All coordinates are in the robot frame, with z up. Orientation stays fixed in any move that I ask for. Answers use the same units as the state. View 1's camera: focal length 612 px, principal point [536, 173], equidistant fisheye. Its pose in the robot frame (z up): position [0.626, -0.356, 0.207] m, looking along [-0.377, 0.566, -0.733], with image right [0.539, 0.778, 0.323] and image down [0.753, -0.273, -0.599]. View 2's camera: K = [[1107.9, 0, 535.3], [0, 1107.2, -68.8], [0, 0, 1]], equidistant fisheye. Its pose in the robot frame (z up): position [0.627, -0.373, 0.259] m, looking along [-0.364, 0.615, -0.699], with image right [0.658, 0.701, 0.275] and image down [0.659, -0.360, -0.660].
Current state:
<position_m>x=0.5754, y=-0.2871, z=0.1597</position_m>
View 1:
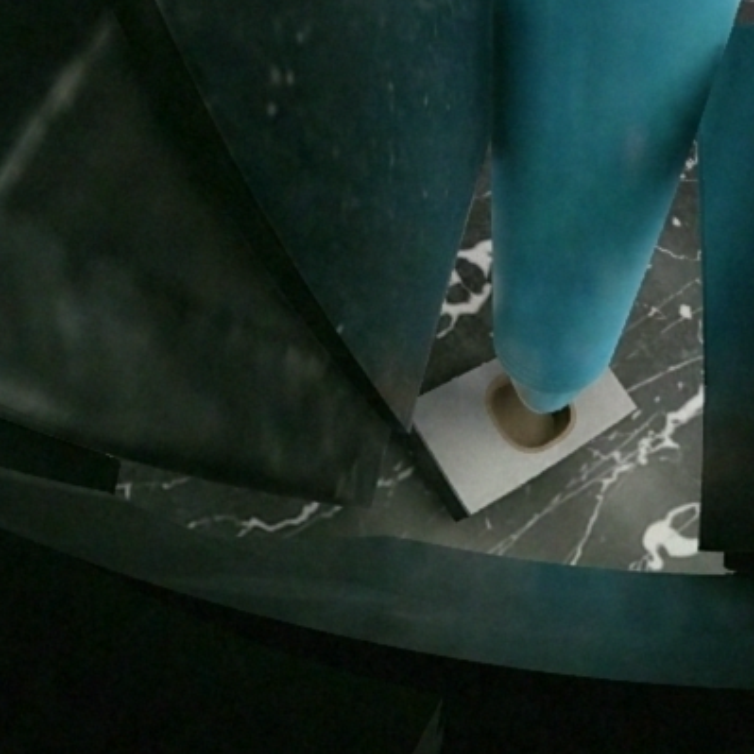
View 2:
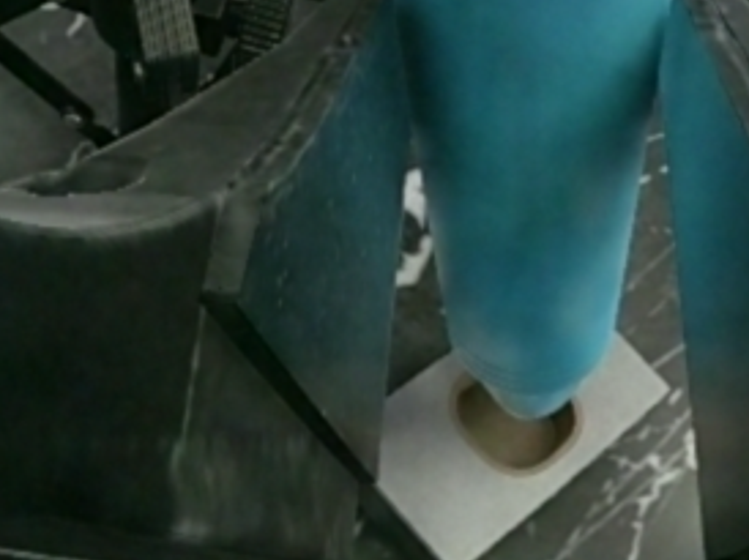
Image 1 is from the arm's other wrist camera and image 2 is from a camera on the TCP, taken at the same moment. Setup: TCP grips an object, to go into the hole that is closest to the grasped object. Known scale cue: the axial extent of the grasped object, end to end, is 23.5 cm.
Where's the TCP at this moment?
x=0.5754, y=-0.2871, z=0.1597
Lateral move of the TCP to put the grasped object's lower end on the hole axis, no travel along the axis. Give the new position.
x=0.5772, y=-0.2894, z=0.1597
